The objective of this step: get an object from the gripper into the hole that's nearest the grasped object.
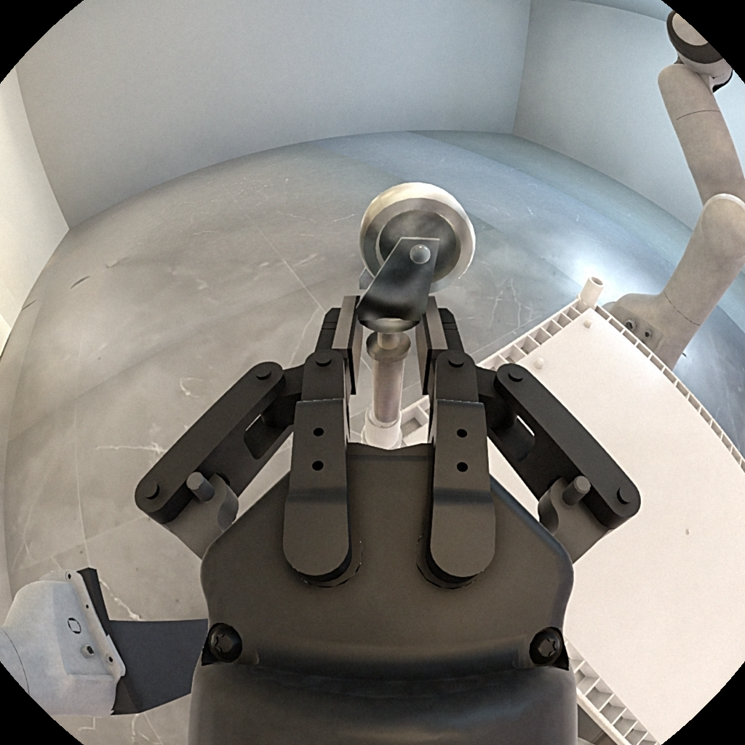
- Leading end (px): (386, 414)
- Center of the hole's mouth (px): (383, 413)
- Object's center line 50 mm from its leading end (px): (390, 348)
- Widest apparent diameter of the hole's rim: 27 px
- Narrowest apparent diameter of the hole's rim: 23 px
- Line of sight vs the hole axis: 31°
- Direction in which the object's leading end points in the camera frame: [0.00, 0.67, 0.74]
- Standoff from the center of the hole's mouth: 2.4 mm
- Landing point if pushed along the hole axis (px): (386, 416)
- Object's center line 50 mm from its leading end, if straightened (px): (391, 354)

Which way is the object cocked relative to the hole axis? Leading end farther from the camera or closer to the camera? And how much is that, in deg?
Closer, 4°

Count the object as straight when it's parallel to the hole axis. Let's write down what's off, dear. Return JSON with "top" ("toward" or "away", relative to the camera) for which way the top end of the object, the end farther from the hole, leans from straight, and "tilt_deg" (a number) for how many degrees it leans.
{"top": "away", "tilt_deg": 4}

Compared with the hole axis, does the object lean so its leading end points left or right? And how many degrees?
Right, 1°

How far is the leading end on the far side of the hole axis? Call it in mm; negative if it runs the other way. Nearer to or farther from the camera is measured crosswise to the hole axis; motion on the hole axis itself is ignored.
-1.6
